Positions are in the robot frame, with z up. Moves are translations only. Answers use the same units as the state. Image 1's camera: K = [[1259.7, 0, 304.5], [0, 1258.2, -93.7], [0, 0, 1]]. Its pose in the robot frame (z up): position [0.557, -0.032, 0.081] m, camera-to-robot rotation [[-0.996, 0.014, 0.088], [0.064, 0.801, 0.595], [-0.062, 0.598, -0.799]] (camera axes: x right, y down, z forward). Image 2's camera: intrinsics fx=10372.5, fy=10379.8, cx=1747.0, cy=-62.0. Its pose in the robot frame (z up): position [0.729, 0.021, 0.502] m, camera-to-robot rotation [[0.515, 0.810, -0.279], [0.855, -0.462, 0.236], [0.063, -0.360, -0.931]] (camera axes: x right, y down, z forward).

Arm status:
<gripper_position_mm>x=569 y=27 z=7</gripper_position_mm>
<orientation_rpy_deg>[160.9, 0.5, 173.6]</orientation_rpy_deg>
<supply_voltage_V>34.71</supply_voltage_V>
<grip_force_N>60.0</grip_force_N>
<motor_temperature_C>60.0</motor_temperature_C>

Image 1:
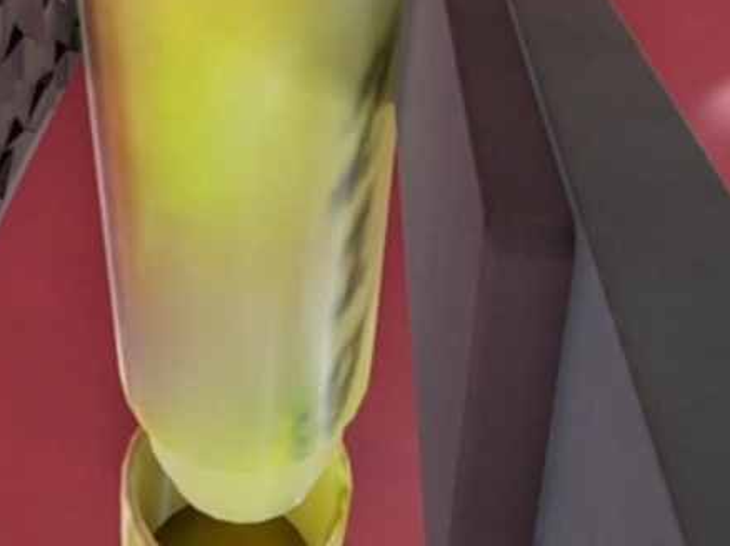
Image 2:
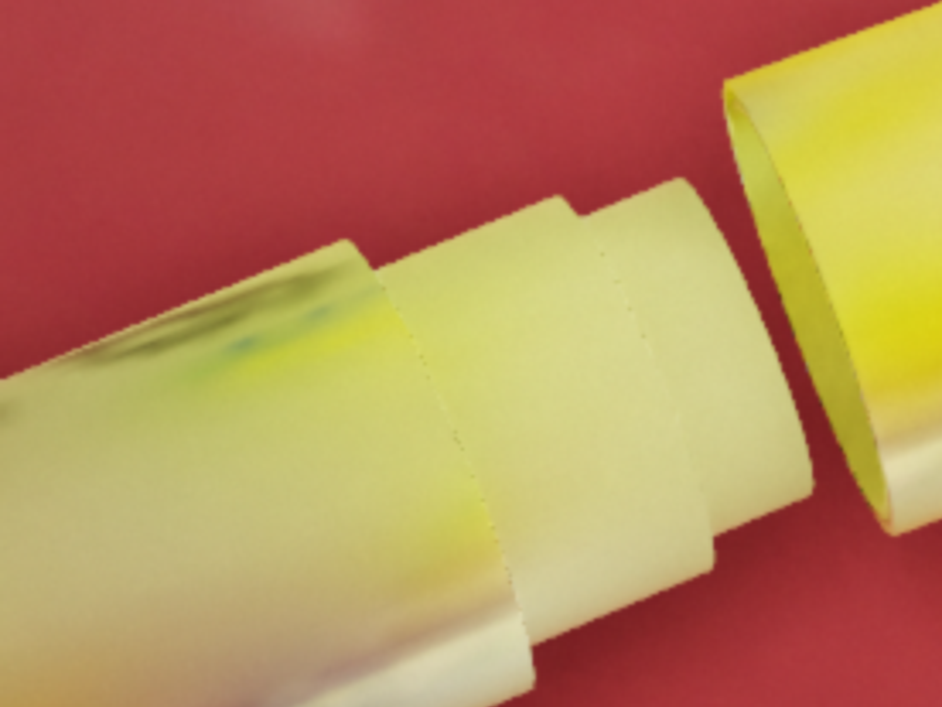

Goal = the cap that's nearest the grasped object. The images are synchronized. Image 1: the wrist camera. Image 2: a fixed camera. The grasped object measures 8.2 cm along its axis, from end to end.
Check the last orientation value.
[160.9, 0.5, 173.6]
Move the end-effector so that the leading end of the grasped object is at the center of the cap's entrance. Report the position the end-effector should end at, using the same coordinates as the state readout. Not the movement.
x=570 y=30 z=9
